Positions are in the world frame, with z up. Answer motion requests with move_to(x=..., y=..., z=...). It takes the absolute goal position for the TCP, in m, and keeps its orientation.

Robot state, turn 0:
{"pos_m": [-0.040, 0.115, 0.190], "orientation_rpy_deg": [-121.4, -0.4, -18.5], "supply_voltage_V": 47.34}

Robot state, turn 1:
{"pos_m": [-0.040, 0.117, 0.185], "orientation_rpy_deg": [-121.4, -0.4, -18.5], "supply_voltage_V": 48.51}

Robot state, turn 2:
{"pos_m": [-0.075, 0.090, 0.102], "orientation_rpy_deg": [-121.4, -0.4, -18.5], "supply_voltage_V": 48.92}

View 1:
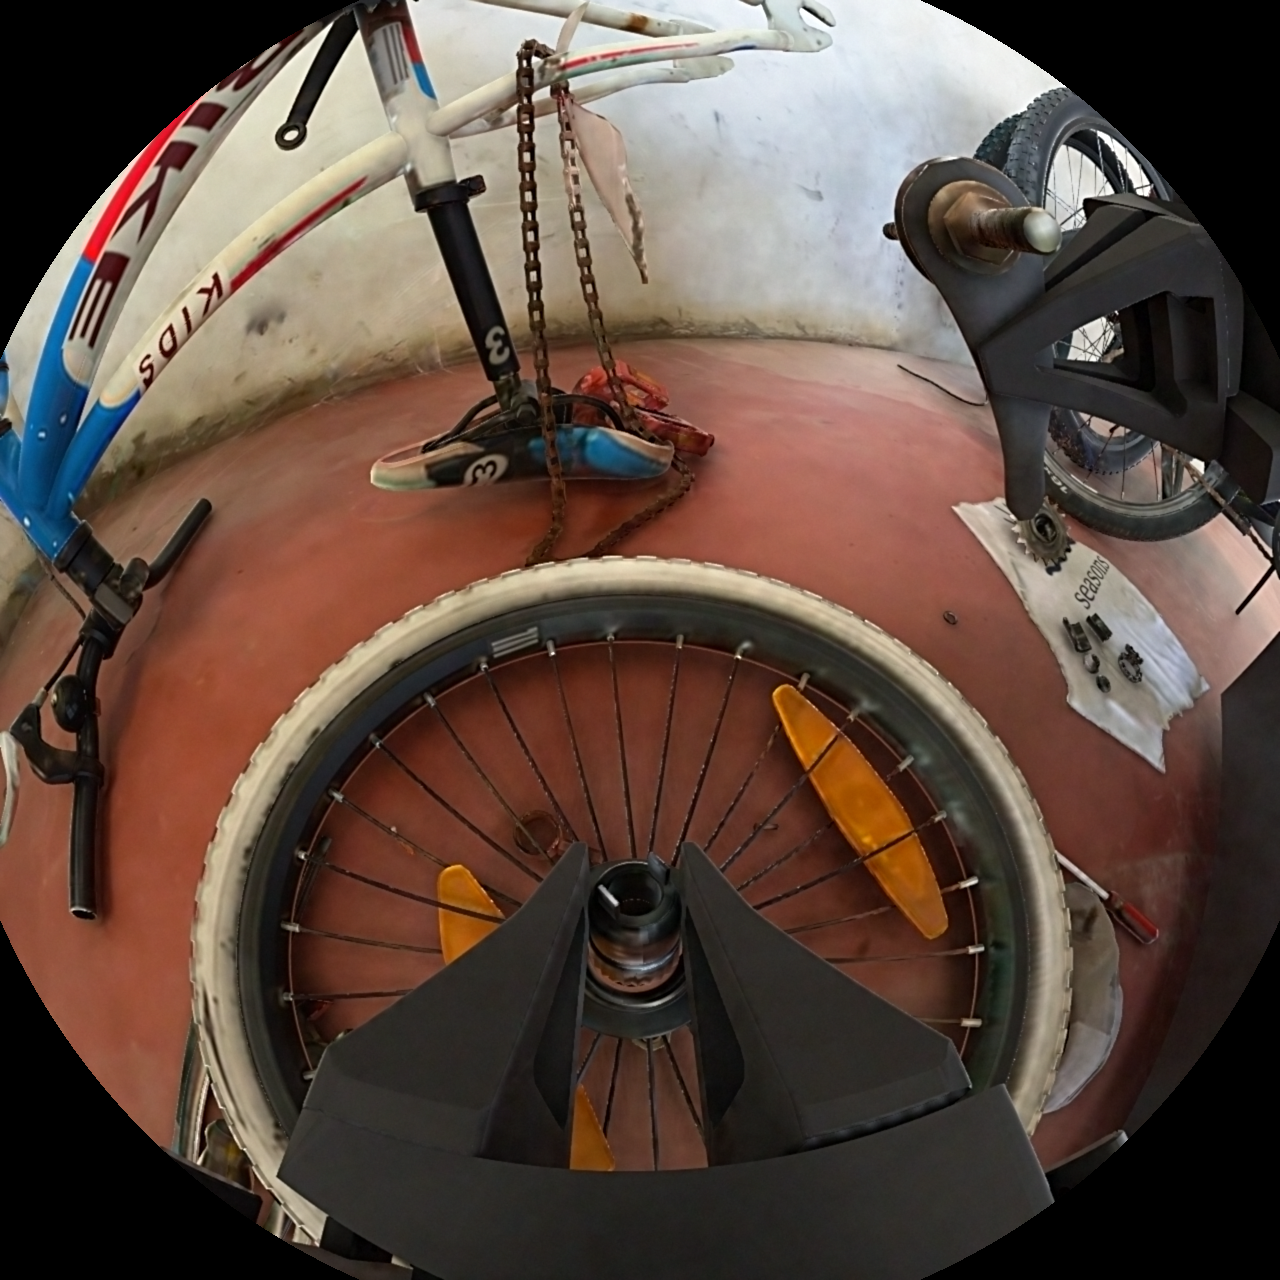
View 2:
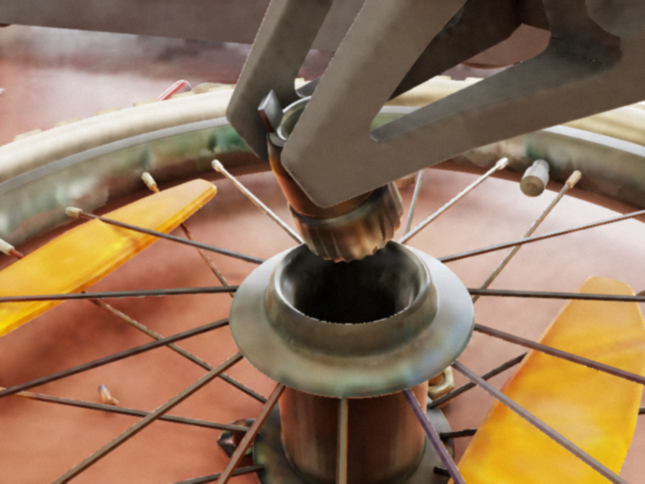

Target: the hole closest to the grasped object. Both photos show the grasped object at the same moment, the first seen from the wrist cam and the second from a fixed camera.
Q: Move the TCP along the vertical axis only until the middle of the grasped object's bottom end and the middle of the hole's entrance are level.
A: move_to(x=-0.075, y=0.090, z=0.089)
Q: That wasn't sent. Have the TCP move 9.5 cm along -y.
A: move_to(x=-0.075, y=-0.005, z=0.102)
